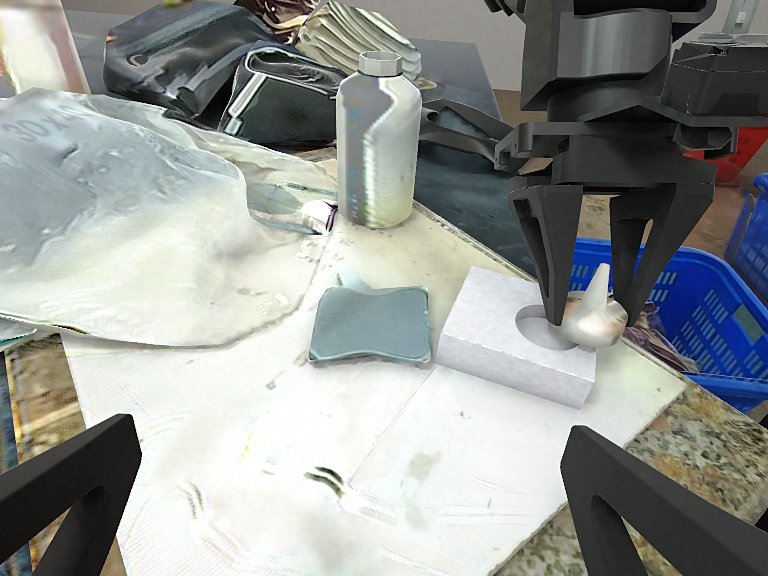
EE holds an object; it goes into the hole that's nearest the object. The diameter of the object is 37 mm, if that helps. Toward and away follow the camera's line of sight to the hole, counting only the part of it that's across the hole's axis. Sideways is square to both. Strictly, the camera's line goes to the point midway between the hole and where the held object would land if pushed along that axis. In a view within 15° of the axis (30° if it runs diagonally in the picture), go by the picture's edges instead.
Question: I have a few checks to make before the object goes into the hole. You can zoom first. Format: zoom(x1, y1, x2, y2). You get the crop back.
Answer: zoom(470, 170, 730, 430)
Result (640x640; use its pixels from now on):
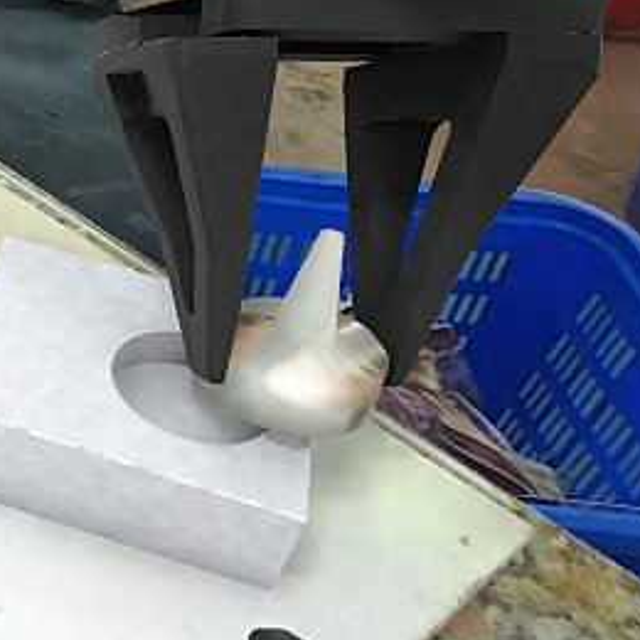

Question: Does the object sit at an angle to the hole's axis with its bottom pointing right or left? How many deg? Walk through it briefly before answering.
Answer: Bottom at (285, 387)
30 mm back along its center line: (318, 277)
If it were straight, that would be at (331, 286)
The difference has a component of 14.7 px left
At about 5.06 px/mm, that's 14.7 / 5.06 = 2.9 mm
Its upper end leans asin(2.9 / 30) = 6° that way, so its bottom points right
Final answer: Right, 6°

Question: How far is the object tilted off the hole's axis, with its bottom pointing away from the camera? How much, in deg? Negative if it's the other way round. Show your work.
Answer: Bottom at (285, 387)
30 mm back along its center line: (318, 277)
If it were straight, that would be at (331, 286)
The difference has a component of 4.4 px away from the camera
At about 2.51 px/mm, that's 4.4 / 2.51 = 1.8 mm
Its upper end leans asin(1.8 / 30) = 3° that way, so its bottom points toward the camera
Final answer: -3

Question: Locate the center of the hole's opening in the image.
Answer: (193, 384)

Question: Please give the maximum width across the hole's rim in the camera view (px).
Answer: 174 px

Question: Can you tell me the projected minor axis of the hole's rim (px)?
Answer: 103 px

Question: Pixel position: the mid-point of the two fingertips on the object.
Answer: (293, 380)

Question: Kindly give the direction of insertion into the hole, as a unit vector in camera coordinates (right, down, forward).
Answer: [-0.06, 0.78, 0.62]

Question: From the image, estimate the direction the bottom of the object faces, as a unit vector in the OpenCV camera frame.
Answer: [-0.01, 0.84, 0.54]

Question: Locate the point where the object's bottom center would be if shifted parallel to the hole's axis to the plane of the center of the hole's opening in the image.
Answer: (279, 399)
